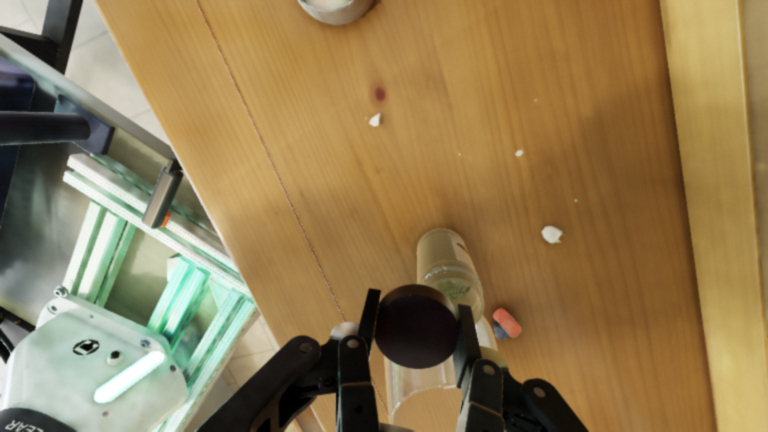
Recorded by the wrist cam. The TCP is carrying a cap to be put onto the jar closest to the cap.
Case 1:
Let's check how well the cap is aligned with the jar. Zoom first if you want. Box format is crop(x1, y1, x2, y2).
crop(340, 200, 540, 400)
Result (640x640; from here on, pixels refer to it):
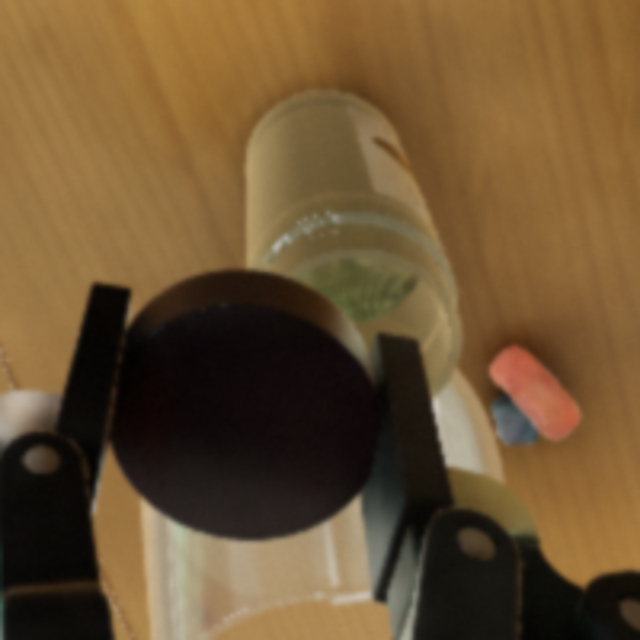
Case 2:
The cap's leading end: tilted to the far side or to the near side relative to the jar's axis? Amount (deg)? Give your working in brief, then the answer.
If it were straight, the cap would be seen about 36° from end-on
It's seen about 35° from end-on
Its rear end leans 36 - 35 = 1° to the near side, so its leading end points to the far side
So: 1 degree to the far side
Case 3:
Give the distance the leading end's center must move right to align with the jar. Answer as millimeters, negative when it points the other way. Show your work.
Leading end at (242, 384), jar at (357, 340)
Gap along the axis ≈ 19.0 mm
Pushed straight on, it lands at (242, 321)
Its miss has a component of 112.4 px left
Scale that way ≈ 5.33 px/mm
Offset = 112.4 / 5.33 = 21.1 mm
So: 21.1
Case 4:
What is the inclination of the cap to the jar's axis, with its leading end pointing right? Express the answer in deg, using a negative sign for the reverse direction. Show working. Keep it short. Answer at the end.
Leading end at (242, 384)
10 mm back along its center line: (242, 421)
If it were straight, that would be at (241, 422)
The difference has a component of 0.4 px right
At about 6.22 px/mm, that's 0.4 / 6.22 = 0.1 mm
Its rear end leans asin(0.1 / 10) = 1° that way, so its leading end points left
So: -1
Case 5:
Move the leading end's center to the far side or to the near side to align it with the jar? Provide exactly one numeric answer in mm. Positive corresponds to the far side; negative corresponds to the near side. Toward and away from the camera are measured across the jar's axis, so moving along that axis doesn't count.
5.2
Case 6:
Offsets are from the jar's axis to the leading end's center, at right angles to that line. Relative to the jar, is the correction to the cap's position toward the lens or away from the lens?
Away from the lens
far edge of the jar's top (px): (363, 426)
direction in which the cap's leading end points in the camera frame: [0.10, -0.27, 0.96]
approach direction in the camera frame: [0.11, -0.29, 0.95]
